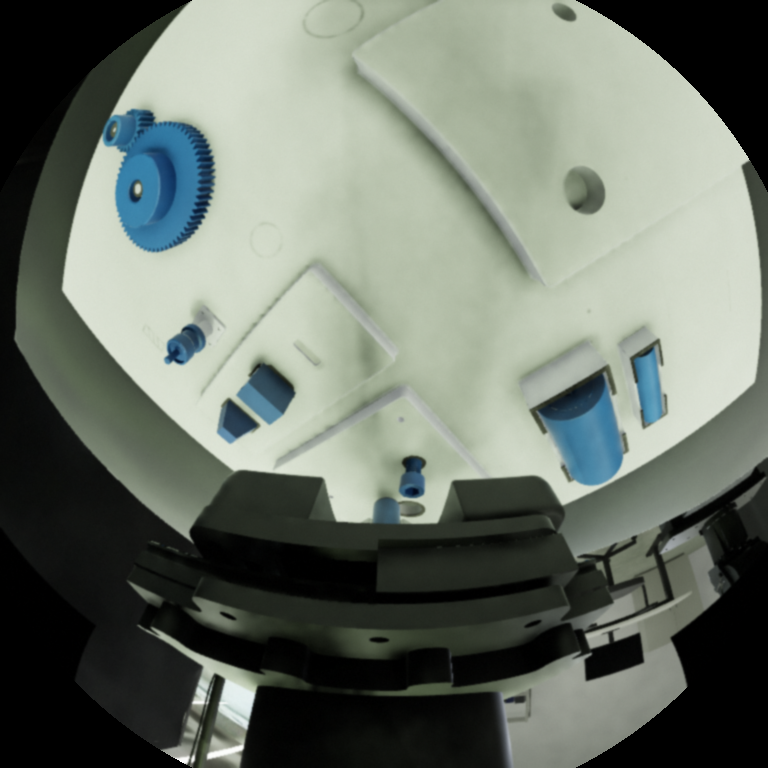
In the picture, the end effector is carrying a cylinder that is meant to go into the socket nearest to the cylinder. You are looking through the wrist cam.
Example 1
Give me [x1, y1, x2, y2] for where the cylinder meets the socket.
[320, 450, 430, 560]
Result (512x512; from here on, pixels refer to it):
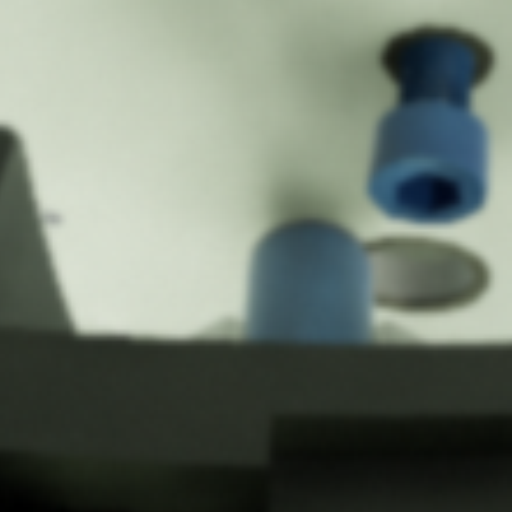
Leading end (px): (309, 268)
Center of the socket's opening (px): (414, 276)
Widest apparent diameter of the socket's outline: 121 px
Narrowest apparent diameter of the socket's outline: 60 px
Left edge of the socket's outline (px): (353, 270)
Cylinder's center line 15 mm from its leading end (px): (308, 332)
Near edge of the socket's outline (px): (419, 245)
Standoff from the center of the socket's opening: 8 mm
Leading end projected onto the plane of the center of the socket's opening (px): (316, 221)

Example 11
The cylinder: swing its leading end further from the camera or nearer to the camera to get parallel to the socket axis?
Nearer

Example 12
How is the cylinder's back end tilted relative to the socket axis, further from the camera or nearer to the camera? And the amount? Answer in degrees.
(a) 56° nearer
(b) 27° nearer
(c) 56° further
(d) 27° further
b

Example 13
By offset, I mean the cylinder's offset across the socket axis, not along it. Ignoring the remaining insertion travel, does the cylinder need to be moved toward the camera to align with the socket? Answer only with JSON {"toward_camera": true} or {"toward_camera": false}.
{"toward_camera": false}

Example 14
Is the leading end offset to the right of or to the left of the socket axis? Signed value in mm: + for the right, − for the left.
-14

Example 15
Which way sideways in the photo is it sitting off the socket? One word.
left
